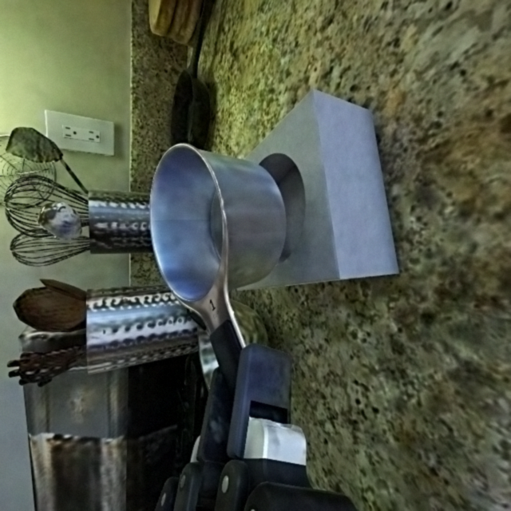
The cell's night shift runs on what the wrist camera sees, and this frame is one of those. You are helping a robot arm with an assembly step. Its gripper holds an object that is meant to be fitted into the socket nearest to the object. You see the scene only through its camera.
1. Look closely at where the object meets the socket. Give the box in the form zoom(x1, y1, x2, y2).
zoom(110, 120, 360, 370)
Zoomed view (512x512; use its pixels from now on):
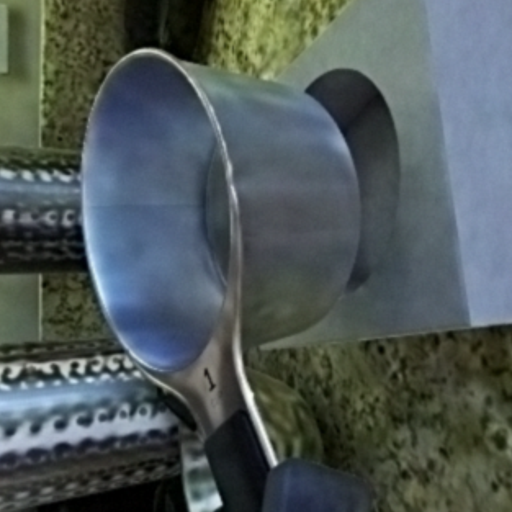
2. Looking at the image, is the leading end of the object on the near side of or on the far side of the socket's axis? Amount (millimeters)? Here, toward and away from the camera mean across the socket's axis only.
13.7 mm to the near side
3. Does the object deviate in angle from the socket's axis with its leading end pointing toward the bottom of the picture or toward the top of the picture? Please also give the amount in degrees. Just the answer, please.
3° up
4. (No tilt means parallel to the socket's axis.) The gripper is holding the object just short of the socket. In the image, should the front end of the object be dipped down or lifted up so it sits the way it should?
down
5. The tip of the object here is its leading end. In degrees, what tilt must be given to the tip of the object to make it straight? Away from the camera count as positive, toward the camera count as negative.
-12°
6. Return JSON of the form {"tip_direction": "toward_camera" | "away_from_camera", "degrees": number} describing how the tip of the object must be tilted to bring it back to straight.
{"tip_direction": "toward_camera", "degrees": 12}
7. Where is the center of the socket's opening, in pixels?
(325, 187)
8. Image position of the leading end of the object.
(272, 213)
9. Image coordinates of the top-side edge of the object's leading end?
(273, 87)
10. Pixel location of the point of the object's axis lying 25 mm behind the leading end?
(207, 216)
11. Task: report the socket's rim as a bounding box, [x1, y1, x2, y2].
[273, 68, 399, 299]
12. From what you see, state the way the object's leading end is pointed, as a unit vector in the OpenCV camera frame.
[0.74, -0.11, 0.66]
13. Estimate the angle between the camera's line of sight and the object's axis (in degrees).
51
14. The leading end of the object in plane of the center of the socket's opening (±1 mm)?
no
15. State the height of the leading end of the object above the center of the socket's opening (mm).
28.7
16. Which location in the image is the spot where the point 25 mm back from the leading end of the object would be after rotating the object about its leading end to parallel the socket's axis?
(199, 210)
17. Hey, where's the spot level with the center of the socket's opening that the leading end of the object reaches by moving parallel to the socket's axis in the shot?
(344, 216)
